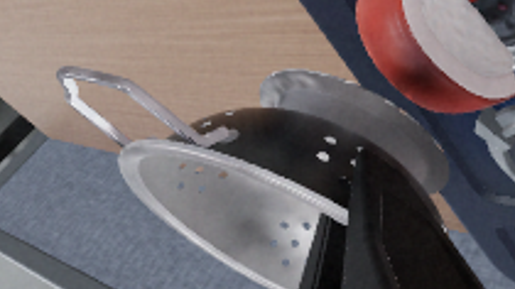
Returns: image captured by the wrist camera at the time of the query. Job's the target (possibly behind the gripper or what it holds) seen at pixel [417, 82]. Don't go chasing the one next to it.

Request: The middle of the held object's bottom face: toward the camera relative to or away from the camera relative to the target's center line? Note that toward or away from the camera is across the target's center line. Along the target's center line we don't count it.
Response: away
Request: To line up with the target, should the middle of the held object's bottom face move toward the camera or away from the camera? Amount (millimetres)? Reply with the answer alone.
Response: toward, 2.4 mm
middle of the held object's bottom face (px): x=352, y=135
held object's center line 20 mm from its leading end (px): x=321, y=195
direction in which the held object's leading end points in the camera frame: [0.39, -0.74, 0.55]
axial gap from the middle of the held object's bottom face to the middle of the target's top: 25.4 mm
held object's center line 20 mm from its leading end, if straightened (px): x=316, y=193
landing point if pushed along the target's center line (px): x=392, y=71
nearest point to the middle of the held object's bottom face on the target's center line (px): x=378, y=147
